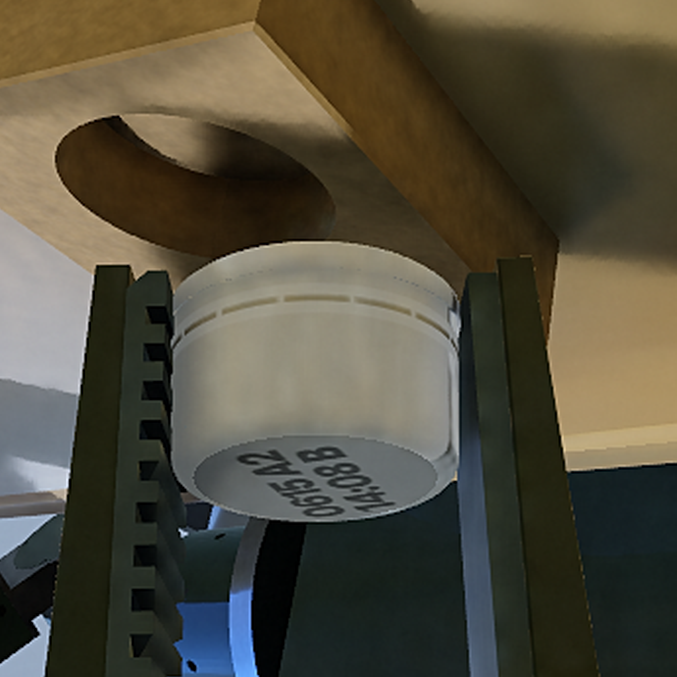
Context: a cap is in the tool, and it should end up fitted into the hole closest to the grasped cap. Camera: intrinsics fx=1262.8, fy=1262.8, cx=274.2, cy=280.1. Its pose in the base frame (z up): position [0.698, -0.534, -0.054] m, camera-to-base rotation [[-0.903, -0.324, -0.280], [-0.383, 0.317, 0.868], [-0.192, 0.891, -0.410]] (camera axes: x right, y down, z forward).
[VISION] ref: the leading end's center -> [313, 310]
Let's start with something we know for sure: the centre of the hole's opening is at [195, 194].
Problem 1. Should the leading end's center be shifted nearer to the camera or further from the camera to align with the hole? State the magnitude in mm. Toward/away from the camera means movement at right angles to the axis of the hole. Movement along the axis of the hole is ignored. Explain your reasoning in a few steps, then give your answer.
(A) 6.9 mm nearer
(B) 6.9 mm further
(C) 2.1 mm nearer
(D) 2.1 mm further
Leading end at [313, 310], hole at [195, 194]
Gap along the axis ≈ 11.9 mm
Pushed straight in, it lands at [332, 216]
Its miss has a component of 8.7 px nearer to the camera
Scale that way ≈ 4.05 px/mm
Offset = 8.7 / 4.05 = 2.1 mm
Answer: D
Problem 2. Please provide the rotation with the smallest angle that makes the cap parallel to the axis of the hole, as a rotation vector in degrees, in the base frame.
[-8, 8, 0]
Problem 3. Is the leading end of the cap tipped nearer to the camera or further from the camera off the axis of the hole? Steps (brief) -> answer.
Leading end at [313, 310]
10 mm back along its center line: [313, 394]
If it were straight, that would be at [296, 395]
The difference has a component of 3.1 px nearer to the camera
At about 3.21 px/mm, that's 3.1 / 3.21 = 1.0 mm
Its rear end leans asin(1.0 / 10) = 6° that way, so its leading end points further from the camera
Answer: further
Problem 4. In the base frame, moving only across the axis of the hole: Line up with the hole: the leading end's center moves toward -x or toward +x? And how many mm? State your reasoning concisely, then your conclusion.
Move to the right ≈ -15.8 mm, along [-0.96, -0.28, 0.00]
Move further from the camera ≈ 2.1 mm, along [-0.28, 0.96, 0.00]
x: -15.8 × -0.96 + 2.1 × -0.28 = 14.6 mm
Answer: 14.6 mm +x
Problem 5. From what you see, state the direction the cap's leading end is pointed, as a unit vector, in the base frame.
[0.14, 0.14, -0.98]
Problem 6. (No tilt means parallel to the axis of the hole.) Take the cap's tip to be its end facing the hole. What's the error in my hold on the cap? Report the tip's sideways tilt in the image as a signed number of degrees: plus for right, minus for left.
-10°
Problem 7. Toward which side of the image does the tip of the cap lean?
Left
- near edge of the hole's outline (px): [203, 121]
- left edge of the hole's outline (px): [54, 162]
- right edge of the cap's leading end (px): [455, 320]
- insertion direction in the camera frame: [0.19, -0.89, 0.41]
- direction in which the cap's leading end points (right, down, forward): [0.01, -0.87, 0.49]
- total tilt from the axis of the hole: 11°
